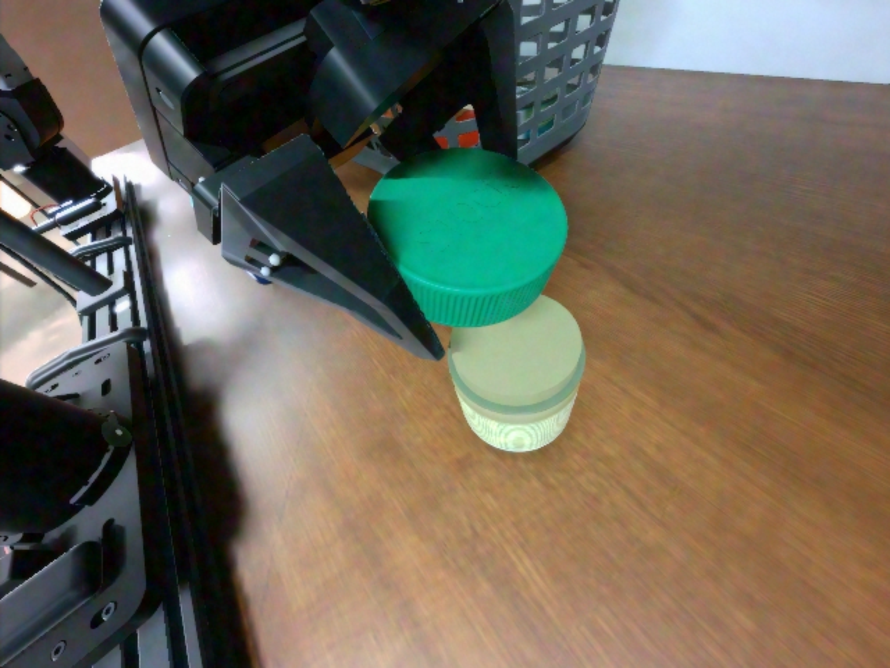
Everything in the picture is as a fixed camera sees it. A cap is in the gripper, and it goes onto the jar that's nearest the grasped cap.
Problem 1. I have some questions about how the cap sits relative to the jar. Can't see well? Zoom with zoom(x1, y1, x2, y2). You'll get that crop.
zoom(340, 210, 660, 530)
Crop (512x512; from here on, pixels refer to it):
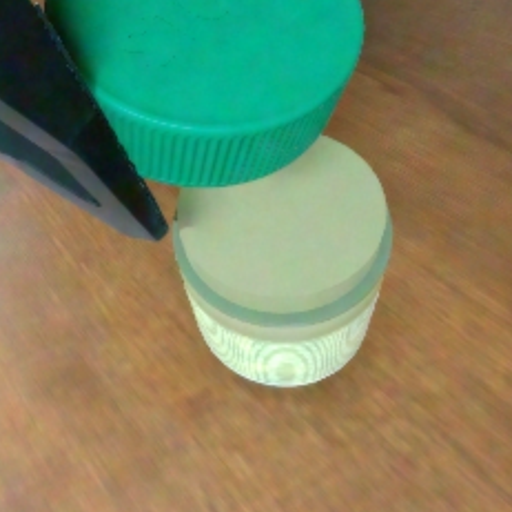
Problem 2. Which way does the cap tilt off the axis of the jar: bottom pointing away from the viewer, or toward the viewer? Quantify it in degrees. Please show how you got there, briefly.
Bottom at (196, 64)
10 mm back along its center line: (200, 34)
If it were straight, that would be at (190, 29)
The difference has a component of 4.7 px toward the viewer
At about 2.69 px/mm, that's 4.7 / 2.69 = 1.7 mm
Its top leans asin(1.7 / 10) = 10° that way, so its bottom points away from the viewer
Final answer: 10 deg away
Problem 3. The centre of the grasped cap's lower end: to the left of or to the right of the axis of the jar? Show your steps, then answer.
Bottom at (196, 64), jar at (276, 202)
Gap along the axis ≈ 44.0 mm
Pushed straight on, it lands at (216, 178)
Its miss has a component of 57.2 px to the left
Scale that way ≈ 3.36 px/mm
Offset = 57.2 / 3.36 = 17.0 mm
Final answer: left
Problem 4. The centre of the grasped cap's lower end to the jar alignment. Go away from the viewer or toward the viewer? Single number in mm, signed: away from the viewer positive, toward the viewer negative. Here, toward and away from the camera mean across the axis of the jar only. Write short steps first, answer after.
Bottom at (196, 64), jar at (276, 202)
Gap along the axis ≈ 44.0 mm
Pushed straight on, it lands at (216, 178)
Its miss has a component of 30.2 px away from the viewer
Scale that way ≈ 2.65 px/mm
Offset = 30.2 / 2.65 = 11.4 mm
Final answer: -11.4
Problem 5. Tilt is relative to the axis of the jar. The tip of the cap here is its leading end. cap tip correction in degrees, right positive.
13
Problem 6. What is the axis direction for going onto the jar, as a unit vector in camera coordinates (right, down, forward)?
[0.19, 0.59, 0.79]
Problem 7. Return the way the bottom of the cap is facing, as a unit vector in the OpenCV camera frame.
[-0.04, 0.45, 0.89]
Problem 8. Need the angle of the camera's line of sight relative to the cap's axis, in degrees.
42
